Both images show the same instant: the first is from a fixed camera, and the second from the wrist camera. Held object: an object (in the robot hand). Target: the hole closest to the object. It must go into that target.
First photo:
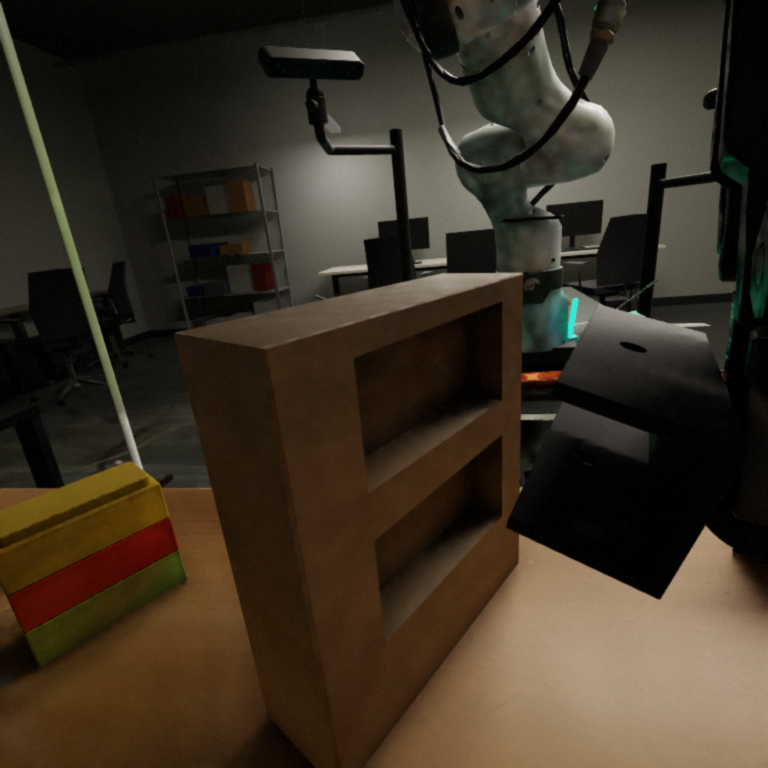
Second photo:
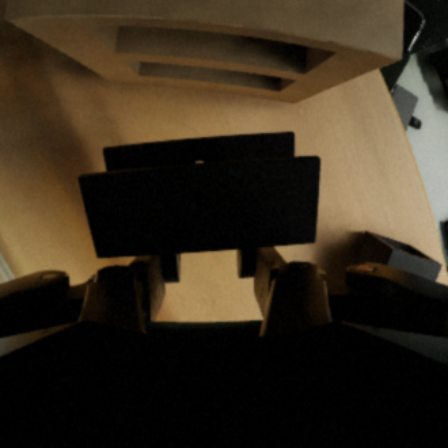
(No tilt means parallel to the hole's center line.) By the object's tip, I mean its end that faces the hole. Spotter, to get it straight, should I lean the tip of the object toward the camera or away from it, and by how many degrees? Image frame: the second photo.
Away from the camera, 15°
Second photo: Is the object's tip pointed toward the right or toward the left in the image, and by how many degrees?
Toward the left, 11°
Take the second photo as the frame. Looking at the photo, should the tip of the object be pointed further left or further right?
It should be pointed further right.
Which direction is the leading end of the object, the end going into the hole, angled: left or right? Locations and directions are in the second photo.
left
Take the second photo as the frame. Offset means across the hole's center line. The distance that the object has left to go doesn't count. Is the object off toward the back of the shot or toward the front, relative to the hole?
Toward the front
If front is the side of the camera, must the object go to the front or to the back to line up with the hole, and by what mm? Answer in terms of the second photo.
To the back, 3 mm.
